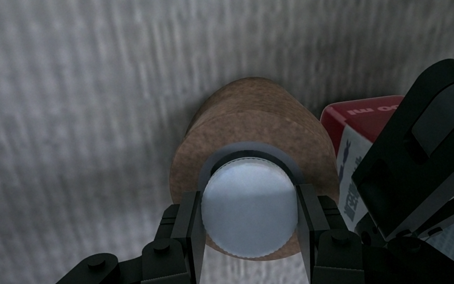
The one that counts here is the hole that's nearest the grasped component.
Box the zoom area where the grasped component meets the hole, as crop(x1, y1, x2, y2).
crop(180, 120, 340, 280)
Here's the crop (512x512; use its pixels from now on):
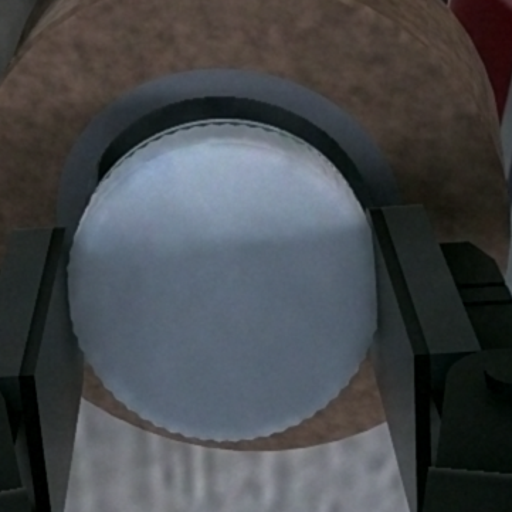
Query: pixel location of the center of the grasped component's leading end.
[224, 264]
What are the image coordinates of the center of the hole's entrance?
[228, 230]
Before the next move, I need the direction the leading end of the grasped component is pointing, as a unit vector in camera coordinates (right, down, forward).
[0.05, -0.12, 0.99]
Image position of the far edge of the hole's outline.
[199, 349]
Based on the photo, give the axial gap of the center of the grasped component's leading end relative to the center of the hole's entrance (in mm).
9
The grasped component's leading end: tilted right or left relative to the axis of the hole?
Left
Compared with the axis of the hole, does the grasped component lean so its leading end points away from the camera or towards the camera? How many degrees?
18 deg away
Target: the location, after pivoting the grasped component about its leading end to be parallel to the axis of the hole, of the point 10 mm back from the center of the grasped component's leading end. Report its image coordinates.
[213, 307]
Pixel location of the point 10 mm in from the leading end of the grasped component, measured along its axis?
[224, 286]
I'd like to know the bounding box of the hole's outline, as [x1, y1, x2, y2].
[85, 96, 375, 354]
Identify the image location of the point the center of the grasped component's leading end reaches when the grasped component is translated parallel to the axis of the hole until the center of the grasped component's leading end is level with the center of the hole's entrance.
[232, 230]
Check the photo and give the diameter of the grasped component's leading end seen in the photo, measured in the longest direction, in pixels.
295
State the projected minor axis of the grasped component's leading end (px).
287
